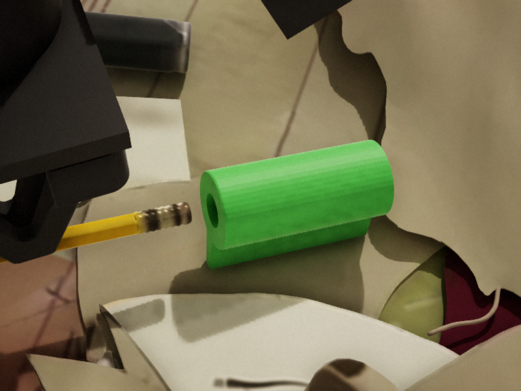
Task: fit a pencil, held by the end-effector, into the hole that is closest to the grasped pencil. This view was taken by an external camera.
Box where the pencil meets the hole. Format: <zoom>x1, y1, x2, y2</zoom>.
<zoom>90, 150, 240, 300</zoom>
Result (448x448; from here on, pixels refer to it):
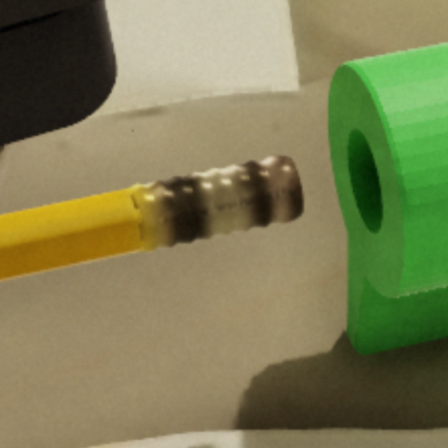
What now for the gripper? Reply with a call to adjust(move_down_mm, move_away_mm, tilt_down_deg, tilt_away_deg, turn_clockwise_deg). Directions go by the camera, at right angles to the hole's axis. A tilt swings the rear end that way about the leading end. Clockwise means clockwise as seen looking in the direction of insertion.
adjust(1.0, 1.1, -1, 0, 0)
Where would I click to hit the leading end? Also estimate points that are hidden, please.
(294, 186)
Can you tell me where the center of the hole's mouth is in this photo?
(364, 181)
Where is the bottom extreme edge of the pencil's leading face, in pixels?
(301, 220)
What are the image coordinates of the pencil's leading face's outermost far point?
(286, 188)
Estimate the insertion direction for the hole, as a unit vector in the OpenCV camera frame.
[0.93, -0.19, 0.31]
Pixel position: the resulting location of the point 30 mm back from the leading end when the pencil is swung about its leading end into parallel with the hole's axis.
(37, 238)
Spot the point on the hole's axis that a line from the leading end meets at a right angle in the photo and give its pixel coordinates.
(293, 195)
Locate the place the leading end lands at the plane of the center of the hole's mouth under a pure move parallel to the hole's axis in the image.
(365, 172)
